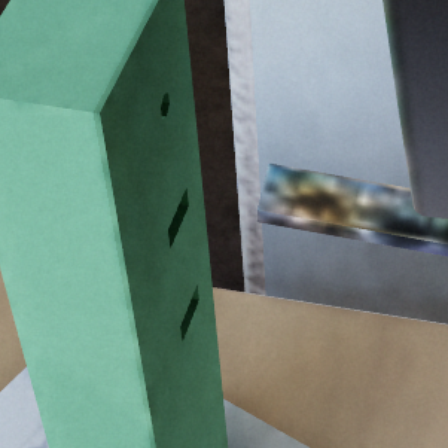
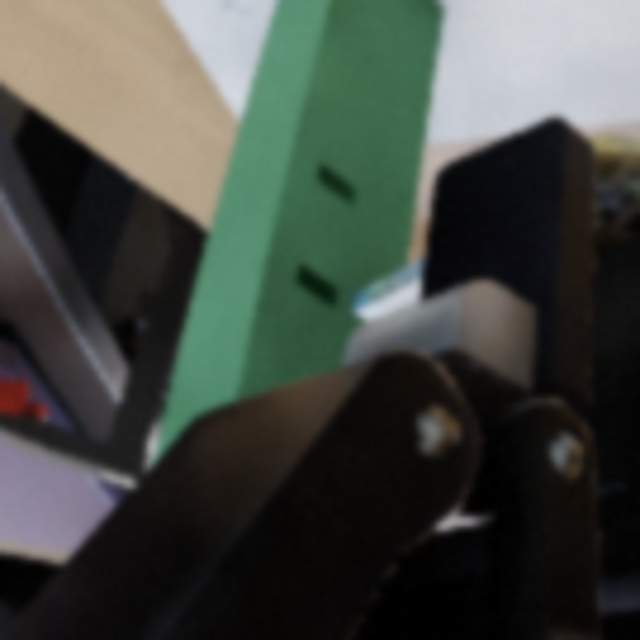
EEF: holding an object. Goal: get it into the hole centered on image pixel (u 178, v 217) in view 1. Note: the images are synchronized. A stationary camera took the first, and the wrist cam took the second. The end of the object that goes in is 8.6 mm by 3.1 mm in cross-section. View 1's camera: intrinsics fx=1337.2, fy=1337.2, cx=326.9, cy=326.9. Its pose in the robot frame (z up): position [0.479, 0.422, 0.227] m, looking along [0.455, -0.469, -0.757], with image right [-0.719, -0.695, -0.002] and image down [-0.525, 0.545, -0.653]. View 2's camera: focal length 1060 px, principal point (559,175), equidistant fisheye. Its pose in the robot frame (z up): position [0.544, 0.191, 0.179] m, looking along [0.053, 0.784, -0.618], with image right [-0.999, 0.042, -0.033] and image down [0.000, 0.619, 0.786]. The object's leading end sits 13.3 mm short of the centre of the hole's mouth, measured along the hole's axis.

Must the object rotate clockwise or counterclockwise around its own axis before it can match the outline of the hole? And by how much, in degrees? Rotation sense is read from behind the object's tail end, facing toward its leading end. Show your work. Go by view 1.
Across its leading end, its midline runs from (256,216) to (268,168)
Matched to the hole, that would run from (256,213) to (268,172)
So it's rolled about 10° counterclockwise
Answer: clockwise, 10°
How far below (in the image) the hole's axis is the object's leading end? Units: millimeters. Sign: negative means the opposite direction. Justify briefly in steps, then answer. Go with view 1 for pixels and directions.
Leading end at (262,192), hole at (178,217)
Gap along the axis ≈ 13.3 mm
Pushed straight in, it lands at (172,178)
Its miss has a component of 38.2 px up in the image
Scale that way ≈ 6.91 px/mm
Offset = 38.2 / 6.91 = 5.5 mm
Answer: -5.5
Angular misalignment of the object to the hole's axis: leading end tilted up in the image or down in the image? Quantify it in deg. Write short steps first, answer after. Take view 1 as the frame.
Leading end at (262,192)
20 mm back along its center line: (401,218)
If it were straight, that would be at (401,214)
The difference has a component of 3.4 px down in the image
At about 7.18 px/mm, that's 3.4 / 7.18 = 0.5 mm
Its tail end leans asin(0.5 / 20) = 1° that way, so its leading end points up in the image
Answer: up, 1°
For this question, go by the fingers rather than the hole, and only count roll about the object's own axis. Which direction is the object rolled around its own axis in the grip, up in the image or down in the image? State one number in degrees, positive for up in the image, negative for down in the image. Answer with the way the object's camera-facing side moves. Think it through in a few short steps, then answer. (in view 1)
Across its leading end, its midline runs from (256,216) to (268,168)
Square in the fingers, that would run from (256,213) to (268,171)
So it's rolled about 9° down in the image
Answer: -9
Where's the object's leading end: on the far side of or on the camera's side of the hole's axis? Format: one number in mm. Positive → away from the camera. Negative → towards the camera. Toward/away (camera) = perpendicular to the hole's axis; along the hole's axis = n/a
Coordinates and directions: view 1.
-6.5
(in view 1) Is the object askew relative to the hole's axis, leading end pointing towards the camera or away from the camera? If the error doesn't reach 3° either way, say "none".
towards
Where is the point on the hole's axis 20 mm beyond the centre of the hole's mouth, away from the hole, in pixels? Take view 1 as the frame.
(310,239)
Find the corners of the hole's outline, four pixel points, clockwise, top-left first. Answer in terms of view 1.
(186,186), (188,205), (170,249), (167,230)
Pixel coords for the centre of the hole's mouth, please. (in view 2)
(317,285)
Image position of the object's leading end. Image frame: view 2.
(371,311)
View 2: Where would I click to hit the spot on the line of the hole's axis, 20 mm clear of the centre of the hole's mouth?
(407,252)
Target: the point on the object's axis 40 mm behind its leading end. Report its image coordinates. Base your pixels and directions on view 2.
(580,205)
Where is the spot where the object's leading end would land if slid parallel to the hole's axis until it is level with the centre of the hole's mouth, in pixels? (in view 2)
(311,331)
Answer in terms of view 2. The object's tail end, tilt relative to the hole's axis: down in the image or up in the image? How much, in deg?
up, 6°
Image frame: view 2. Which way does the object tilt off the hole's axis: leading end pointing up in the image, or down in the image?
down
